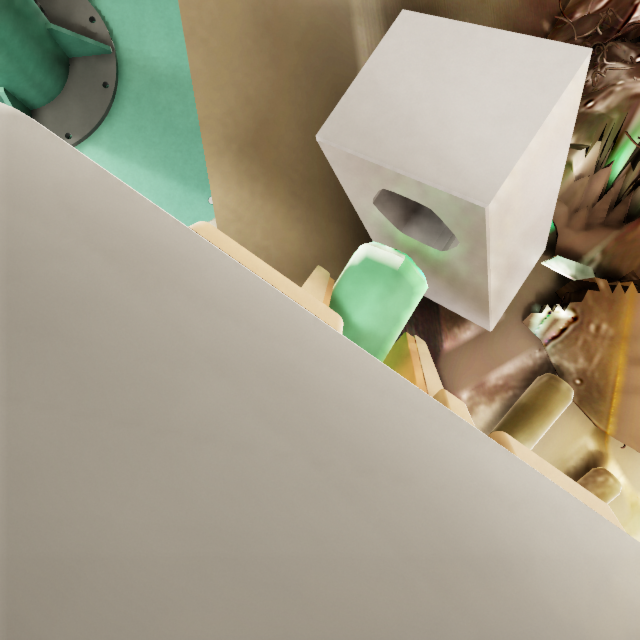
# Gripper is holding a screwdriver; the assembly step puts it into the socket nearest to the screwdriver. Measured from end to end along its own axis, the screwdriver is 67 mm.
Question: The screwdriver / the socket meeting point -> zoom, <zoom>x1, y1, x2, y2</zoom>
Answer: <zoom>300, 130, 550, 380</zoom>
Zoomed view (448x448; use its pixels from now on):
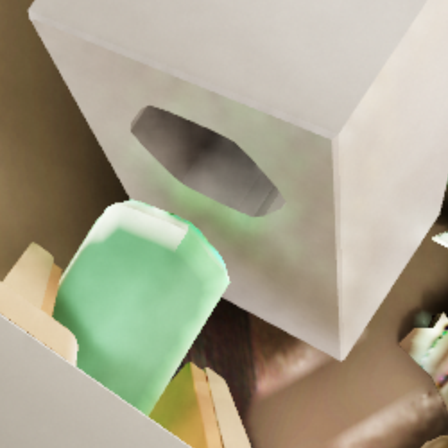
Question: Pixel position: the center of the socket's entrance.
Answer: (204, 164)
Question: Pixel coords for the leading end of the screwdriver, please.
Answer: (170, 236)
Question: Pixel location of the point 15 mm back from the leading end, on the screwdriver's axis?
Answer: (123, 311)
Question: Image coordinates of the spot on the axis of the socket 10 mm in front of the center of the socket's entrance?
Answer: (164, 223)
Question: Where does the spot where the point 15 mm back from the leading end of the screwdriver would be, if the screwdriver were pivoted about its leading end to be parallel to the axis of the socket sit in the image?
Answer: (119, 312)
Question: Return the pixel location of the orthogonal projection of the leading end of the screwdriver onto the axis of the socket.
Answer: (179, 201)
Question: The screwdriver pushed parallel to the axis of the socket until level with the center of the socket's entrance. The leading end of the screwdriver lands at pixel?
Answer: (191, 205)
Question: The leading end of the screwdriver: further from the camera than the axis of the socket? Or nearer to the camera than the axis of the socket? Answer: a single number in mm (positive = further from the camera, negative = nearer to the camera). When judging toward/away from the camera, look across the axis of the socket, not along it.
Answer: 19.6
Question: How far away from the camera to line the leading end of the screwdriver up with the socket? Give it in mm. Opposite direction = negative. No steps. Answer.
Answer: -19.6
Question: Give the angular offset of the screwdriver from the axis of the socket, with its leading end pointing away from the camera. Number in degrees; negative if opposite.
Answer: 11
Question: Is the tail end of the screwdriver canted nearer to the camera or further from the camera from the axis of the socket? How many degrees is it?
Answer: 11° nearer
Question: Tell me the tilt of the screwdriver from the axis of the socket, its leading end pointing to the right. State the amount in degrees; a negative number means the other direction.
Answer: -2
